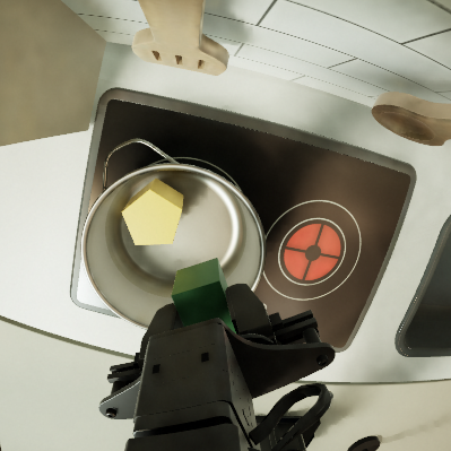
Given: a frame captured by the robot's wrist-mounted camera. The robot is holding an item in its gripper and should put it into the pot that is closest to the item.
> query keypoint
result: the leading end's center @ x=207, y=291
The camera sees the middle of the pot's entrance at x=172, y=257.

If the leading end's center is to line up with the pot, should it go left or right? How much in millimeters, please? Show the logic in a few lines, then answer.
Leading end at x=207, y=291, pot at x=172, y=257
Gap along the axis ≈ 13.3 mm
Pushed straight in, it lands at x=206, y=281
Its miss has a component of 34.7 px right
Scale that way ≈ 1.56 px/mm
Offset = 34.7 / 1.56 = 22.2 mm
Answer: Left, 22.2 mm
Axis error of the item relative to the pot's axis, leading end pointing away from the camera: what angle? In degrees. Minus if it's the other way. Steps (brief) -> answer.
Leading end at x=207, y=291
30 mm back along its center line: x=207, y=314
If it were straight, that would be at x=209, y=318
The difference has a component of 3.7 px toward the camera
At about 1.52 px/mm, that's 3.7 / 1.52 = 2.4 mm
Its rear end leans asin(2.4 / 30) = 5° that way, so its leading end points away from the camera
Answer: 5
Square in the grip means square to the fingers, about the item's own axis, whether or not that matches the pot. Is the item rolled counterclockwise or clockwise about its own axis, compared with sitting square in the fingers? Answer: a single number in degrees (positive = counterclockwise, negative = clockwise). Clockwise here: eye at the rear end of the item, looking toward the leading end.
0
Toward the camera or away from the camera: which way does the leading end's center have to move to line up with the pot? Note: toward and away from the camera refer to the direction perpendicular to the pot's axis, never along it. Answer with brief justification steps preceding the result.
Leading end at x=207, y=291, pot at x=172, y=257
Gap along the axis ≈ 13.3 mm
Pushed straight in, it lands at x=206, y=281
Its miss has a component of 23.2 px away from the camera
Scale that way ≈ 1.39 px/mm
Offset = 23.2 / 1.39 = 16.7 mm
Answer: Toward
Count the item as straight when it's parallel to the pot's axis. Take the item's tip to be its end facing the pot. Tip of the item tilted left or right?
Right
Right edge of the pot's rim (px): x=261, y=258
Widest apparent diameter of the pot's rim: 176 px
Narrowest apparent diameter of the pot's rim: 161 px
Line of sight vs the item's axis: 25 degrees
